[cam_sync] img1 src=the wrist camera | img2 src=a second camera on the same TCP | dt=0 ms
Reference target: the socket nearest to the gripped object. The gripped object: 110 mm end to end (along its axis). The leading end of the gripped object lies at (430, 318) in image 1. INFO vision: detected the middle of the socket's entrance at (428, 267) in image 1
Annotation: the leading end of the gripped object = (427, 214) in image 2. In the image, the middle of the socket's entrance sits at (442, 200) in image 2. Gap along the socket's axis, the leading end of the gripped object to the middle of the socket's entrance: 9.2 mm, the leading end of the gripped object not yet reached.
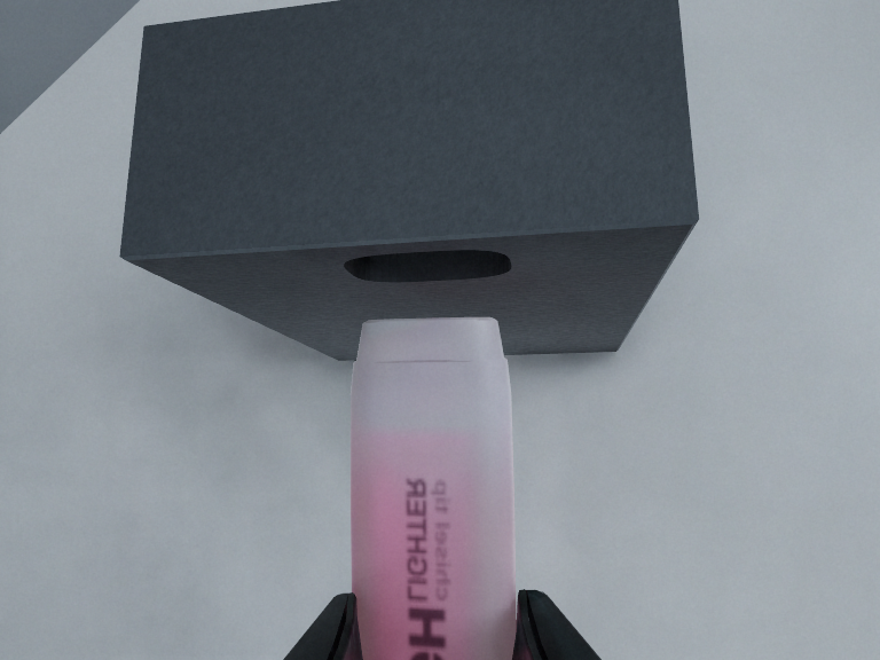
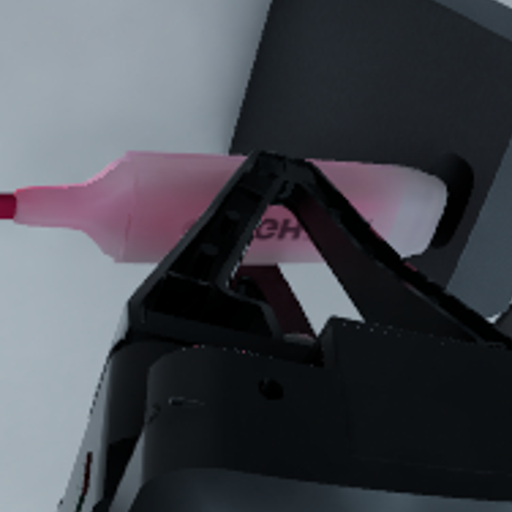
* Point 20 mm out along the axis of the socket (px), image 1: (428, 392)
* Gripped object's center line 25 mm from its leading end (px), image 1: (432, 484)
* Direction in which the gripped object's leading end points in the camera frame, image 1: [-0.02, -1.00, 0.01]
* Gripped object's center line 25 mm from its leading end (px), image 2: (347, 214)
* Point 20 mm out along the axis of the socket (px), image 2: (391, 209)
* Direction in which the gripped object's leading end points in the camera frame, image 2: [0.84, 0.07, 0.53]
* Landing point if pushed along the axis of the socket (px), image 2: (450, 210)
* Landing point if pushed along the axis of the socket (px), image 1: (430, 260)

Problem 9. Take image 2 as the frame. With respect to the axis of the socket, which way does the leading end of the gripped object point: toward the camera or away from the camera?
Toward

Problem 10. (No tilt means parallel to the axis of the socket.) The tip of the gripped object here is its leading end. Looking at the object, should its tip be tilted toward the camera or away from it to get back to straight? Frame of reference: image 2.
away

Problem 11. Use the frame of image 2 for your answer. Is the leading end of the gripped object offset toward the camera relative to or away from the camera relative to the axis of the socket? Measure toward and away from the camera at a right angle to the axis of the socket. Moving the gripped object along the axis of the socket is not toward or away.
Toward

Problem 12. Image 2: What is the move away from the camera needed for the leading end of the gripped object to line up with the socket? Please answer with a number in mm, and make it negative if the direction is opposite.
2.1
